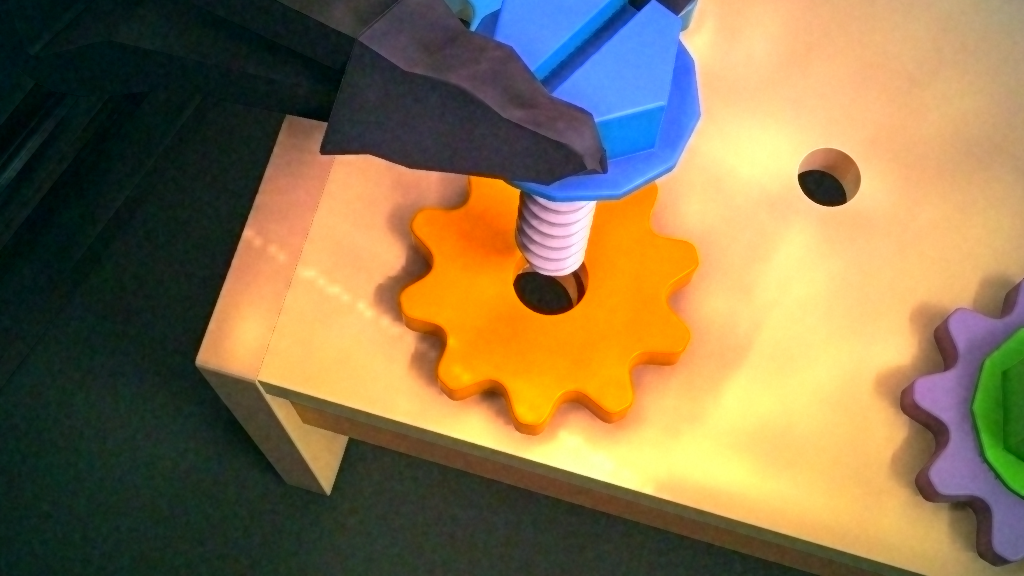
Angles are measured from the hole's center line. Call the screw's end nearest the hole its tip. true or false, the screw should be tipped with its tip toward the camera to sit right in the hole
false
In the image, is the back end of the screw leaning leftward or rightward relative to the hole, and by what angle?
Rightward, 2°
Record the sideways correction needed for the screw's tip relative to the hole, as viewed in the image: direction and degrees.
Right, 2°
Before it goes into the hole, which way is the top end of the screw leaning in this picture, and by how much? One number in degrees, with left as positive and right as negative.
-2°
